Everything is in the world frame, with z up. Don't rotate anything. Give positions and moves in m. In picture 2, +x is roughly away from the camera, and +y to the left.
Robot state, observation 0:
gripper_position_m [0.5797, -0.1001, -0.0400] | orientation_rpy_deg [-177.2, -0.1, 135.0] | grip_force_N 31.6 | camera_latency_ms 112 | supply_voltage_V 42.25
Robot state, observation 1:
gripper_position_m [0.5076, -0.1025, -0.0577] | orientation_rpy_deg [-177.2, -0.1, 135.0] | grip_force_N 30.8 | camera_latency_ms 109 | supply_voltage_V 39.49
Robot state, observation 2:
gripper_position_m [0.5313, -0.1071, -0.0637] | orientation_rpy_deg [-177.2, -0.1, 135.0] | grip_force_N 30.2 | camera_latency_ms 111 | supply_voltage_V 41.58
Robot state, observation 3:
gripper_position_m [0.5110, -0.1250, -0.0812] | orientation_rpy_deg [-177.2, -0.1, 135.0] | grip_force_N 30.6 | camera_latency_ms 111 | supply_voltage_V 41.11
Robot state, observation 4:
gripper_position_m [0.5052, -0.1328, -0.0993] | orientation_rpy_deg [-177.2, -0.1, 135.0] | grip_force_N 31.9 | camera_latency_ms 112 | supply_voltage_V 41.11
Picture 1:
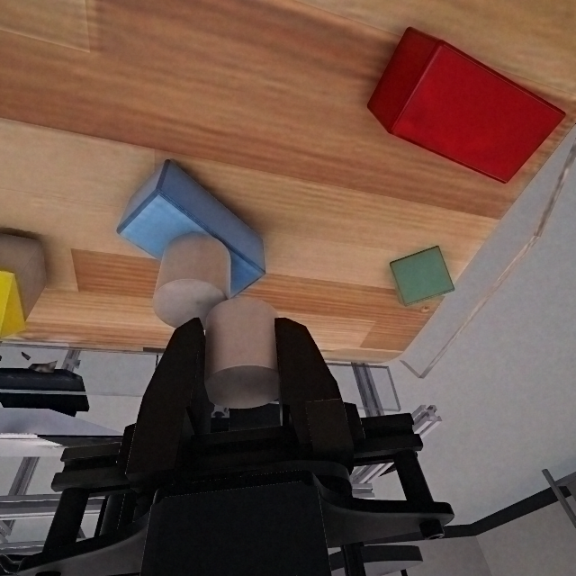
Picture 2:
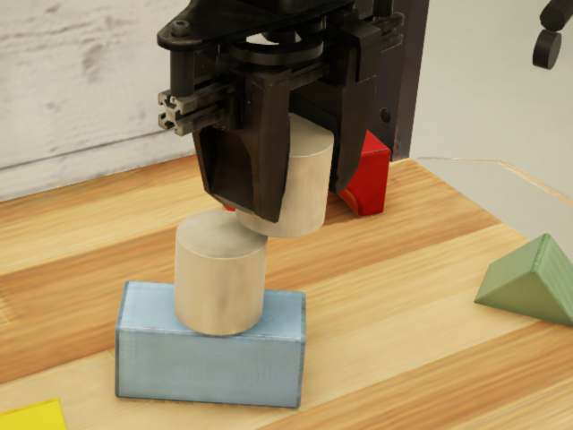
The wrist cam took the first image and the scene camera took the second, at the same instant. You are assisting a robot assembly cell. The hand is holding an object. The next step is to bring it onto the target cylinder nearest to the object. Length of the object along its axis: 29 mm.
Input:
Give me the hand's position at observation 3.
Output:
[0.5110, -0.1250, -0.0812]
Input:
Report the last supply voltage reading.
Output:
41.11 V
